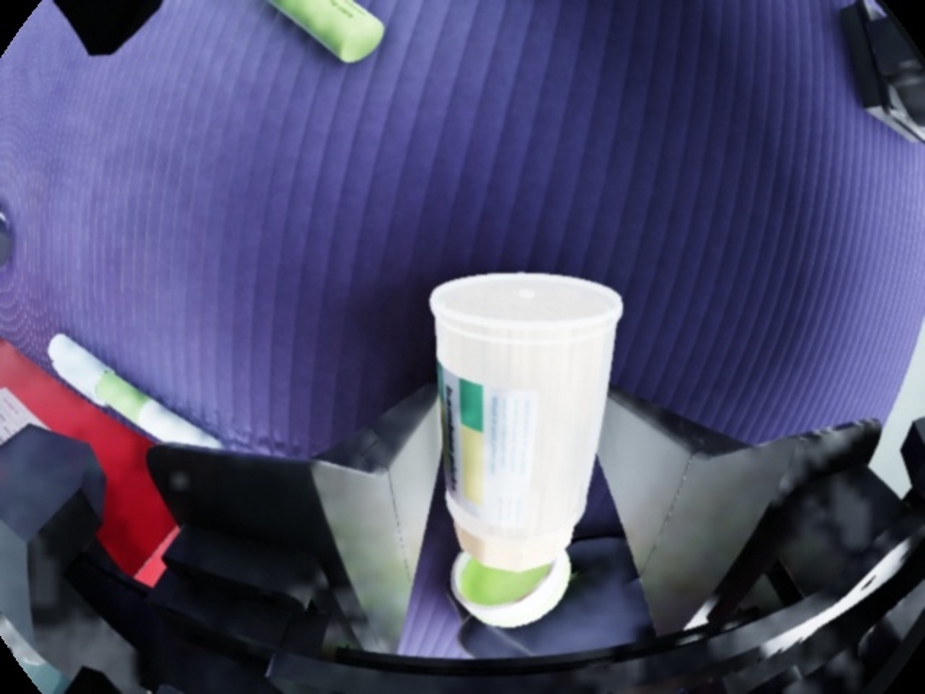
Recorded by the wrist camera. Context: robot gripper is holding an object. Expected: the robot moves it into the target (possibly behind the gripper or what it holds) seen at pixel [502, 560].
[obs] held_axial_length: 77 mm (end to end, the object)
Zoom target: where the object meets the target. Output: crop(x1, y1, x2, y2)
crop(220, 190, 660, 630)
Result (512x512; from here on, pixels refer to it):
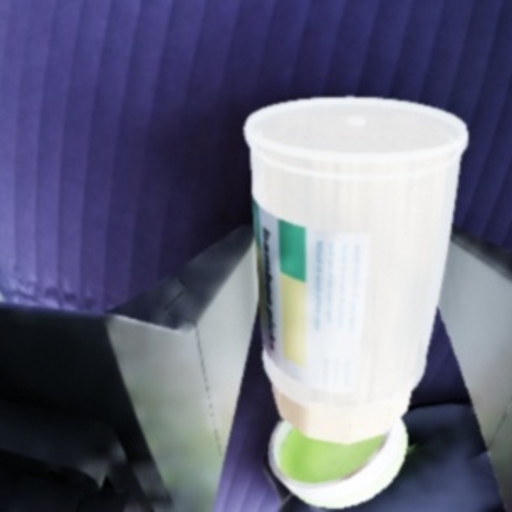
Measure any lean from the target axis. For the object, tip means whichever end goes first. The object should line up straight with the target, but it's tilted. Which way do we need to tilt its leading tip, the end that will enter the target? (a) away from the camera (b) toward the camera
b
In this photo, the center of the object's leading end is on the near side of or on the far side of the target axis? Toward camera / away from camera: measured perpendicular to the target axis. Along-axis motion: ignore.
near side
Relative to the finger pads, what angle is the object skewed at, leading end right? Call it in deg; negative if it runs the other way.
0
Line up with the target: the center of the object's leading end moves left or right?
left
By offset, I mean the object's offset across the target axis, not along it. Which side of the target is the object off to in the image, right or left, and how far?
Right, 10.9 mm
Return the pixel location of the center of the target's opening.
(328,431)
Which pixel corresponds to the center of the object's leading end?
(341,388)
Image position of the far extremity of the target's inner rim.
(307,398)
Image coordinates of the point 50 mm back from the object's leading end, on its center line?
(352,237)
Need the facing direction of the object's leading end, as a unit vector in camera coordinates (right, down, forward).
[0.03, 0.92, 0.38]
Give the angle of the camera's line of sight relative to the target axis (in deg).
44°
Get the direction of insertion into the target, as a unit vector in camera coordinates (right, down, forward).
[0.47, 0.85, 0.25]
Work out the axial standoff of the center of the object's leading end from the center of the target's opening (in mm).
20.5 mm
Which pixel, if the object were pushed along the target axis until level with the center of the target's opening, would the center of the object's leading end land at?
(367,427)
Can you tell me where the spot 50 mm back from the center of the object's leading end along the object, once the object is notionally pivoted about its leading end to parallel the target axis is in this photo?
(254,251)
